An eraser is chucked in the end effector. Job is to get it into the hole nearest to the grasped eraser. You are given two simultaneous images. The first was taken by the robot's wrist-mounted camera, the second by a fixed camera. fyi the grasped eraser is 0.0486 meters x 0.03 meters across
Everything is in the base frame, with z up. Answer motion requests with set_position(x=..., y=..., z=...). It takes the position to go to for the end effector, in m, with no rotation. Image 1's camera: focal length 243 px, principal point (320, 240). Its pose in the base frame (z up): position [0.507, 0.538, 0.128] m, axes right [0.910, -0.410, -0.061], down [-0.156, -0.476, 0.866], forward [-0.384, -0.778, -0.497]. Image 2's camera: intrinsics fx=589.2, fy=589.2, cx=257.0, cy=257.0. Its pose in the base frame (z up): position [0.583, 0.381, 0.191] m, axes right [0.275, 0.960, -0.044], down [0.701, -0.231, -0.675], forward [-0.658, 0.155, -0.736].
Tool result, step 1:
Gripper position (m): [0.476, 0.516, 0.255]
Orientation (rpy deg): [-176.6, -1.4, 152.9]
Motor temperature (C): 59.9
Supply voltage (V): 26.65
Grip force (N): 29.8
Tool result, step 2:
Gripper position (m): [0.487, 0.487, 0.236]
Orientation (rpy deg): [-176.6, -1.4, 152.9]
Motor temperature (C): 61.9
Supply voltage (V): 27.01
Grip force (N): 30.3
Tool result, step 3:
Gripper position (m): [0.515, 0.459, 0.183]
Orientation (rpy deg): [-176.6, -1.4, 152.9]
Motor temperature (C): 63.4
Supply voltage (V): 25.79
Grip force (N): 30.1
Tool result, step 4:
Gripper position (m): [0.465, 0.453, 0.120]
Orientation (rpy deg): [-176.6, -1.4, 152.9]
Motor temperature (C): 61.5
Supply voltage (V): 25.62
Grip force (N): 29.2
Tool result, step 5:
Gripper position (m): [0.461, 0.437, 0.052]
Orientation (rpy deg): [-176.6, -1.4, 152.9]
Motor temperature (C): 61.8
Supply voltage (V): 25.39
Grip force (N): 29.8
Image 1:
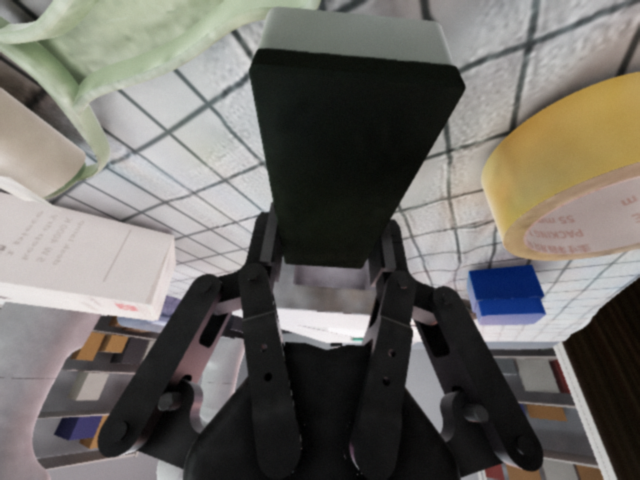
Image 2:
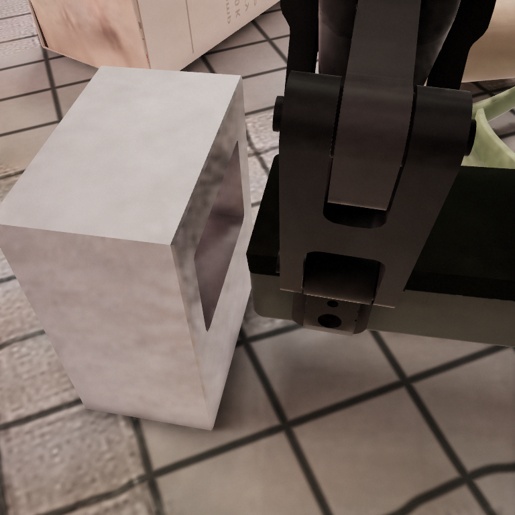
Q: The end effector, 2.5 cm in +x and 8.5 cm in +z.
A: set_position(x=0.486, y=0.437, z=0.137)
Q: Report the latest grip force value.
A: 29.8 N
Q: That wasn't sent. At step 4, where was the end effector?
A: [0.465, 0.453, 0.120]
